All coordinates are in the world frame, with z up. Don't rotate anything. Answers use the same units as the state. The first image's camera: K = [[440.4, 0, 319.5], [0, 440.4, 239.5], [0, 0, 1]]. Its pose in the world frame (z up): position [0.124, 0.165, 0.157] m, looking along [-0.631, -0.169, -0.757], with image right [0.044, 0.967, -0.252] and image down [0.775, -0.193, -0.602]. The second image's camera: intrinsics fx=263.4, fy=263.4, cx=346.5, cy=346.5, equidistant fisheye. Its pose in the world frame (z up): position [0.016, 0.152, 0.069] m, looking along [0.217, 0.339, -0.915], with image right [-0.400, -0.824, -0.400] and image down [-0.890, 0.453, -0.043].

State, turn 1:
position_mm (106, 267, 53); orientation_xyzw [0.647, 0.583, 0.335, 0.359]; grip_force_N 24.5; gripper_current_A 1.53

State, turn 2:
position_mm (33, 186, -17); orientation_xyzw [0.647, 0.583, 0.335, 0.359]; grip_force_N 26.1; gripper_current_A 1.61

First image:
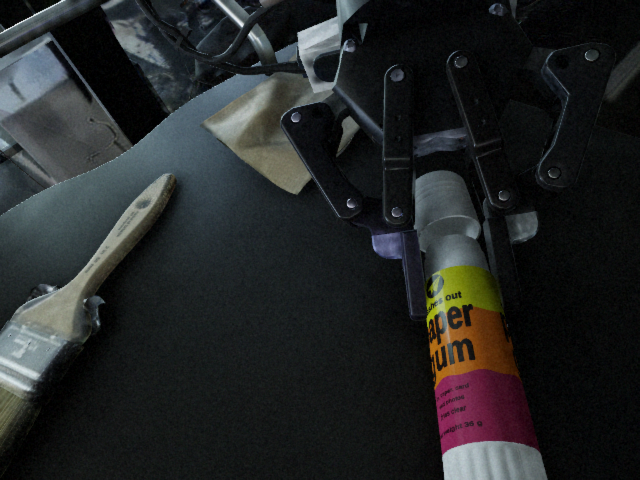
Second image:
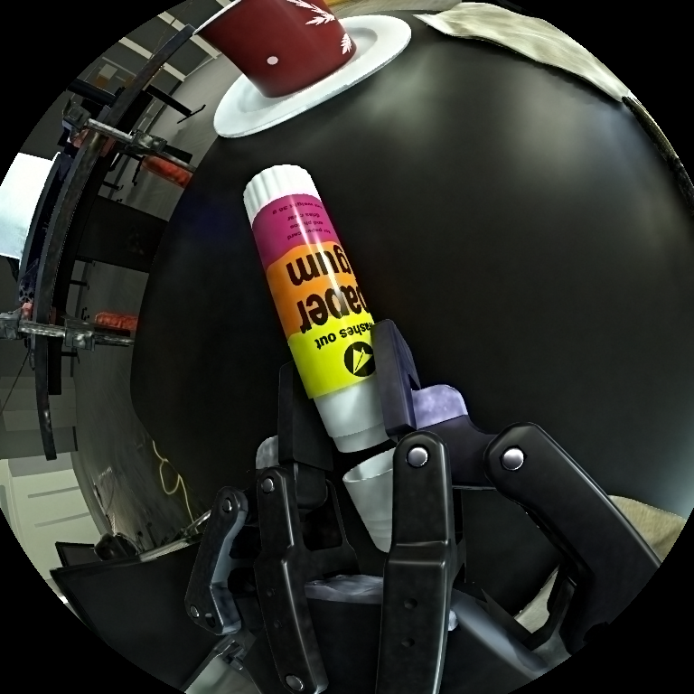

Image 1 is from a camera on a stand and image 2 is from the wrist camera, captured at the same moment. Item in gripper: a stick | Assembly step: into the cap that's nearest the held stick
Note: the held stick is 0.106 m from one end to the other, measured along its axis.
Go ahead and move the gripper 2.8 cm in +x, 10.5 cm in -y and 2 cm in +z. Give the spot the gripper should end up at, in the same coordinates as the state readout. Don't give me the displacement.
(61, 81, 3)

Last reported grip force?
26.1 N

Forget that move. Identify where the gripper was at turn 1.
(106, 267, 53)

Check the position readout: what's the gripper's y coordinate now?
186 mm
